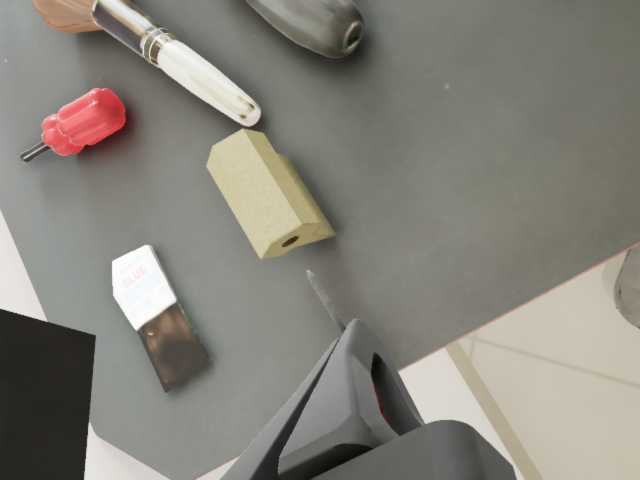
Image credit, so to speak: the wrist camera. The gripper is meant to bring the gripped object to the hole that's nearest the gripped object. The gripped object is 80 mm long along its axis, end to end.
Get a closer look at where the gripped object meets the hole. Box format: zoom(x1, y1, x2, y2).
zoom(220, 200, 380, 360)
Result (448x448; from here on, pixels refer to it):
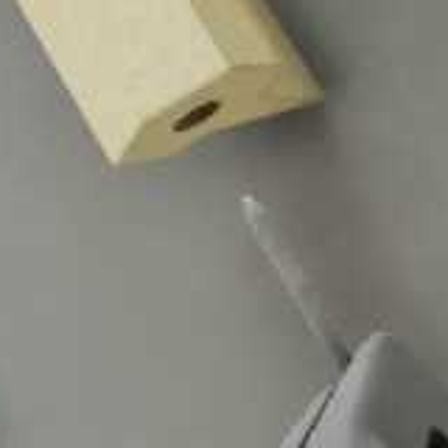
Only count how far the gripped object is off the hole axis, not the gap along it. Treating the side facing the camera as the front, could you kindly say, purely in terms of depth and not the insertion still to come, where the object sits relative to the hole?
In front of it
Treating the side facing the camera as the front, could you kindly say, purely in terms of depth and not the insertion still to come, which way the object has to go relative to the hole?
Toward the back
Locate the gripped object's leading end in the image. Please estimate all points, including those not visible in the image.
(244, 196)
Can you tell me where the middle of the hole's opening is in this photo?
(197, 116)
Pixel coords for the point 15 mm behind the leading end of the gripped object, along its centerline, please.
(305, 297)
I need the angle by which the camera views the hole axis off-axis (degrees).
76
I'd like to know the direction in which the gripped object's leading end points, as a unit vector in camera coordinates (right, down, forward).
[-0.51, -0.83, 0.23]
